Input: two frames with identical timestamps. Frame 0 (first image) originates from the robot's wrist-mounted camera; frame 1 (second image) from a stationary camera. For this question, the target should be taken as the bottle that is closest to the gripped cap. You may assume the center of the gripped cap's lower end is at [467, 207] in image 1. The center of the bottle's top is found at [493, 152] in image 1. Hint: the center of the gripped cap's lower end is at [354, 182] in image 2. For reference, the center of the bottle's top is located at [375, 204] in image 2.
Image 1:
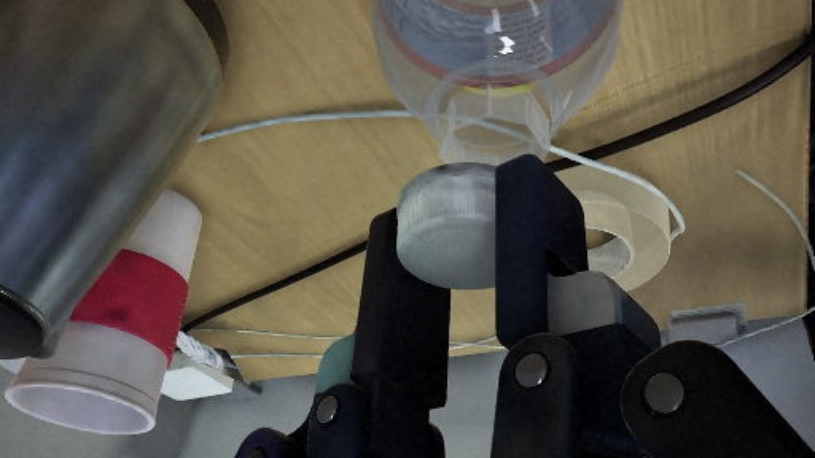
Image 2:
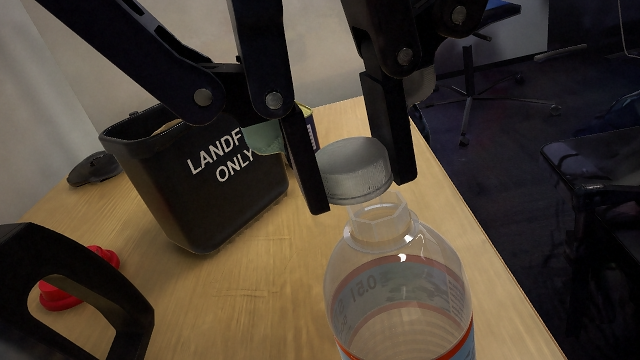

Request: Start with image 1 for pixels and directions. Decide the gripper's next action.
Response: Move the gripped cap 5 mm to the right and 3 mm toward the viewer. Then push it straight on.
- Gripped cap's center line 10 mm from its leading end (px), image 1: [466, 247]
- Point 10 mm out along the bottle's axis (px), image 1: [493, 188]
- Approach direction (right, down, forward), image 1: [0.08, -0.81, 0.58]
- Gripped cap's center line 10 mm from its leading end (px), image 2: [349, 159]
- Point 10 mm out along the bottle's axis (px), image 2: [371, 182]
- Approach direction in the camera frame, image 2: [0.24, 0.84, 0.49]
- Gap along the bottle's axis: 12 mm
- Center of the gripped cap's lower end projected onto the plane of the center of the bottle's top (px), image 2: [360, 209]
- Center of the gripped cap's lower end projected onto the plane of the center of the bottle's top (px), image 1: [468, 161]
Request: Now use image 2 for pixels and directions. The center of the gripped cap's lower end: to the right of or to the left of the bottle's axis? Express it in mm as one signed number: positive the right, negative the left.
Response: -6
